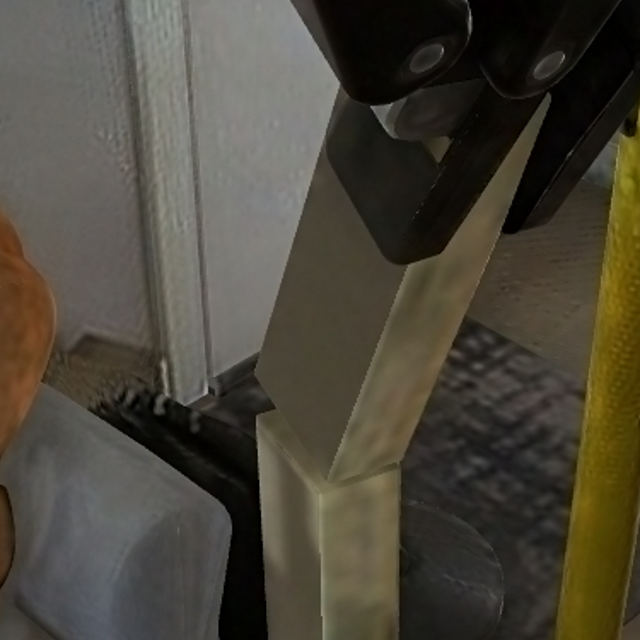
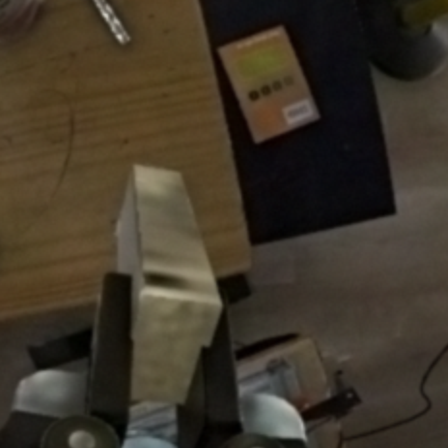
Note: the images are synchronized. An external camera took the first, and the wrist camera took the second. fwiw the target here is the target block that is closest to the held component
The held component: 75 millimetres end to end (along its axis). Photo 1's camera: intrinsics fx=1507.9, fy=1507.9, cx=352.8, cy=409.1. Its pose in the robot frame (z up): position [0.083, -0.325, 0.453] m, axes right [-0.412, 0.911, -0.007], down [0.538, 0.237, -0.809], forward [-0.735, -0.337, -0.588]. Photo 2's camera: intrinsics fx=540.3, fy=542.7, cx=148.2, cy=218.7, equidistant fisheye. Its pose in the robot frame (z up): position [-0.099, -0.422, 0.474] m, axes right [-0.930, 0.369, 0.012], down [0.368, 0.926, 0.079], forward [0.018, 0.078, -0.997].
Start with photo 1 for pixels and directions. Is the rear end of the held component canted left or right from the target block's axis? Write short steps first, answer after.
Leading end at (327, 417)
50 mm back along its center line: (412, 190)
If it were straight, that would be at (321, 140)
The difference has a component of 88.9 px right
At about 6.98 px/mm, that's 88.9 / 6.98 = 12.7 mm
Its rear end leans asin(12.7 / 50) = 15° that way, so its leading end points left
=> right
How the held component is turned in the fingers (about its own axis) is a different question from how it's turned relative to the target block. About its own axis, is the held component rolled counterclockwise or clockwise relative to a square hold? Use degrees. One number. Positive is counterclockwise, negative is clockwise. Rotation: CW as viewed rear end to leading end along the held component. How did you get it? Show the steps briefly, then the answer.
Across its leading end, its midline runs from (289, 363) to (366, 473)
Square in the fingers, that would run from (288, 363) to (367, 473)
So it's rolled about 1° clockwise
=> -1
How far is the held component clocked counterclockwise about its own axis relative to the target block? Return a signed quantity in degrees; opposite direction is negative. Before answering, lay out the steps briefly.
Across its leading end, its midline runs from (289, 363) to (366, 473)
Matched to the target block, that would run from (295, 361) to (360, 475)
So it's rolled about 5° counterclockwise
=> 5
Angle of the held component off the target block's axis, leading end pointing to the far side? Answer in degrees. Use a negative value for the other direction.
13
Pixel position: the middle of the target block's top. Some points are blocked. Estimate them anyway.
(326, 439)
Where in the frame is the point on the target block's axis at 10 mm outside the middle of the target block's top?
(325, 390)
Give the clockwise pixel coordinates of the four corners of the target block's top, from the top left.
(253, 413), (332, 389), (403, 467), (319, 495)
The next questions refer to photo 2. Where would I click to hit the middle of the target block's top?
(147, 204)
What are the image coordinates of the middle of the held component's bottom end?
(148, 205)
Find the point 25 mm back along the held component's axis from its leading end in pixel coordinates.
(152, 240)
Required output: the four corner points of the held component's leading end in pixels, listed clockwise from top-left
(131, 163), (180, 171), (163, 244), (117, 237)
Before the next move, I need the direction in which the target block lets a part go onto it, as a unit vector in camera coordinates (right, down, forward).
[-0.01, -0.08, 1.00]
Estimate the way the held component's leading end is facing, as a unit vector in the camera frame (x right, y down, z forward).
[-0.05, -0.40, 0.91]
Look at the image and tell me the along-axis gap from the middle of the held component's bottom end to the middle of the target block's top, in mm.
4.6
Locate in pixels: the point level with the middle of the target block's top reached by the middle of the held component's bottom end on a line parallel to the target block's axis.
(147, 204)
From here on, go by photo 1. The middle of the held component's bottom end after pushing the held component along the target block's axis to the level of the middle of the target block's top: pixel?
(327, 439)
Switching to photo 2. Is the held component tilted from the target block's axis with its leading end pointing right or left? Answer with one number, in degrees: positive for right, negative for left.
-2
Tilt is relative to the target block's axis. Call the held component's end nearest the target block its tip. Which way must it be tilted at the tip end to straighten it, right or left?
right
